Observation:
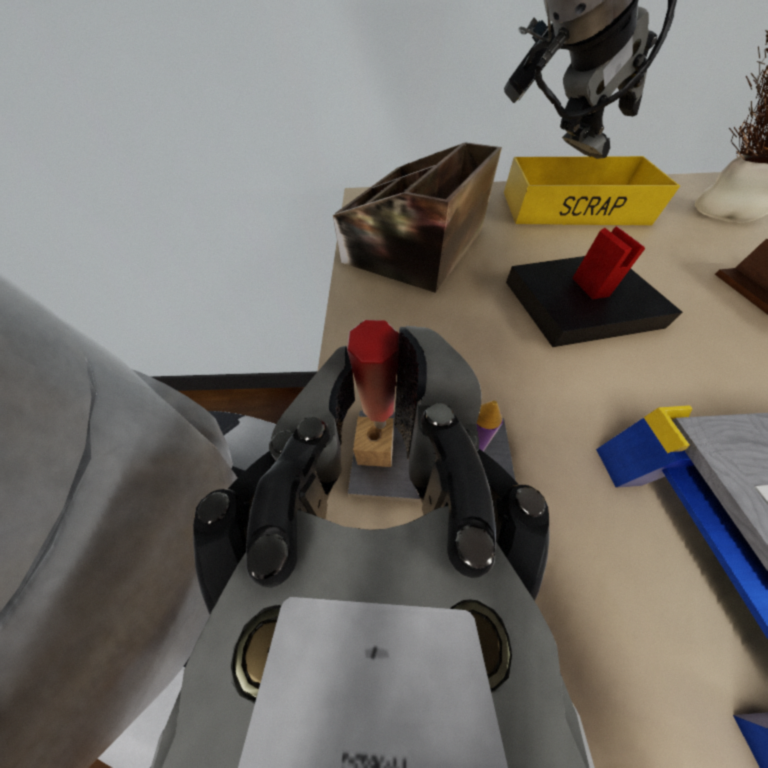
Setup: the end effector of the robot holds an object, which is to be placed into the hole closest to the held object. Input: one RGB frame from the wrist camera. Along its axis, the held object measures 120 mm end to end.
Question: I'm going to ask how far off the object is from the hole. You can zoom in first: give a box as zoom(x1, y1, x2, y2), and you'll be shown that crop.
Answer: zoom(320, 380, 420, 480)
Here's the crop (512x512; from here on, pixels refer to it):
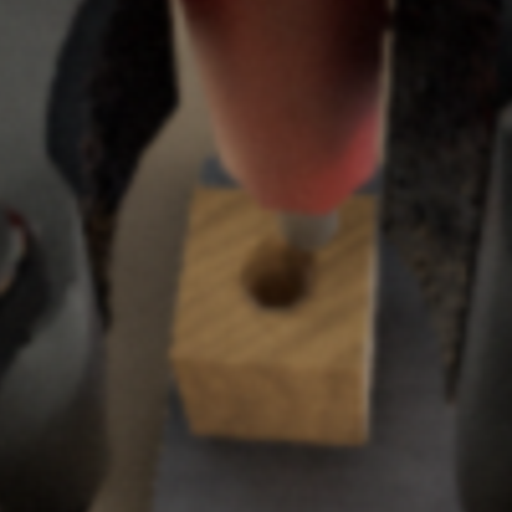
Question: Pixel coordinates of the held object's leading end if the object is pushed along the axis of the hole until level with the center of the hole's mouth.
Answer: [312, 288]
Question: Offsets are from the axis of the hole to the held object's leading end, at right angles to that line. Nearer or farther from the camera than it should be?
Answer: nearer
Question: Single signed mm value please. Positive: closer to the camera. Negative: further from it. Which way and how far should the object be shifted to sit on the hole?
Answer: -3
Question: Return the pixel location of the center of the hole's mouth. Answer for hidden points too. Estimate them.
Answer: [275, 274]
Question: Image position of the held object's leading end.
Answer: [307, 223]
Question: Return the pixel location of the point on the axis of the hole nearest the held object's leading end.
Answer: [267, 207]
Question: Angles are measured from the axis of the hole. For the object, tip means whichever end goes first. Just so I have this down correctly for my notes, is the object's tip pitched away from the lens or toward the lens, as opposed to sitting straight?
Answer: Away
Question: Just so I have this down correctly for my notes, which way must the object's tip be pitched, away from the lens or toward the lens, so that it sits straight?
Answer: Toward
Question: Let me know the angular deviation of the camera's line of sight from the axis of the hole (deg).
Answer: 26°
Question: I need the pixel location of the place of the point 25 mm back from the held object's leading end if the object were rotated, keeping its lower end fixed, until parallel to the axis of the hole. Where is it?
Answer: [300, 134]
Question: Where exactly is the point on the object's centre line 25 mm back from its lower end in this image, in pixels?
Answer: [303, 175]
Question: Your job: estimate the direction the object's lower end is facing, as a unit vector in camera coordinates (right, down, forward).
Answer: [0.01, 0.37, 0.93]
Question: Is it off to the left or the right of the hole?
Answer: right
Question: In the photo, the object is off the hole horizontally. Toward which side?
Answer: The right side
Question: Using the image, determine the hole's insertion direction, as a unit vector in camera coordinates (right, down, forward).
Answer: [0.03, 0.58, 0.82]
